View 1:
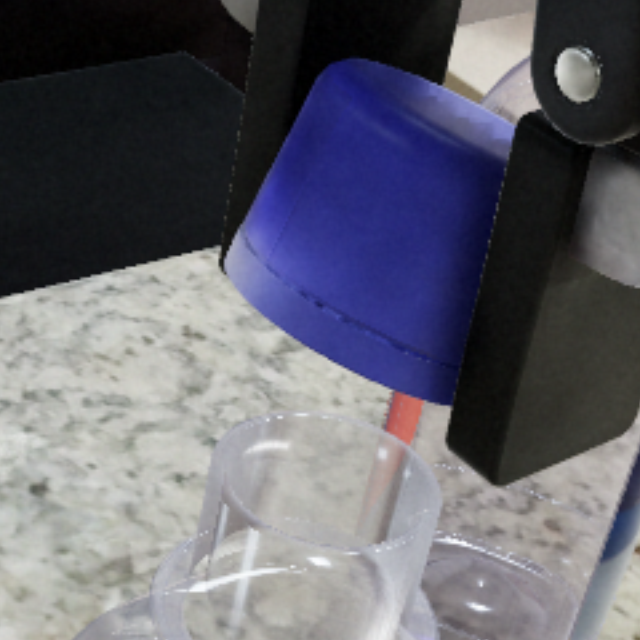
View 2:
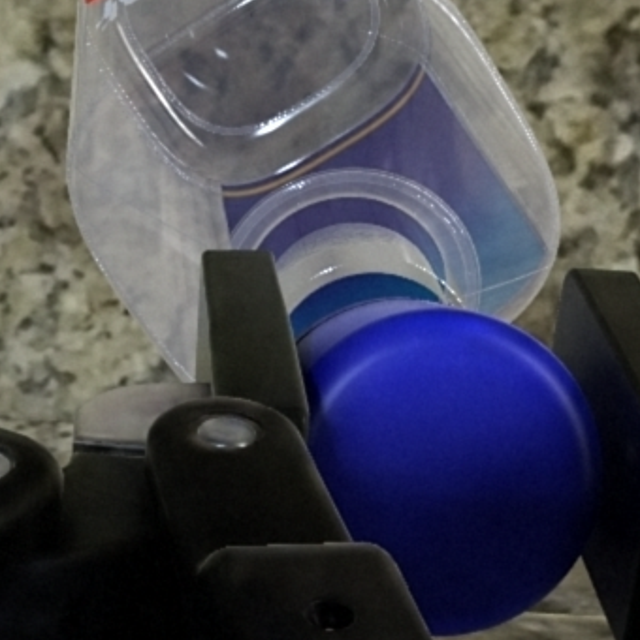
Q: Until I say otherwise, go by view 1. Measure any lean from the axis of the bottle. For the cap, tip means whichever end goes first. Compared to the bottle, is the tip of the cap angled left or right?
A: Left.
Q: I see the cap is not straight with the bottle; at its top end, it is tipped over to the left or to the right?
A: It is tipped to the right.
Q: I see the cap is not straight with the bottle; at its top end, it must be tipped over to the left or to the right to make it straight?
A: It must be tipped to the left.
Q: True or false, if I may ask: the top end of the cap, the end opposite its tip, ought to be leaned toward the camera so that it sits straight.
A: True
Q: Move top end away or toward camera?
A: toward
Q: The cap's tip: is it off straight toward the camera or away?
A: Toward, by 16°.
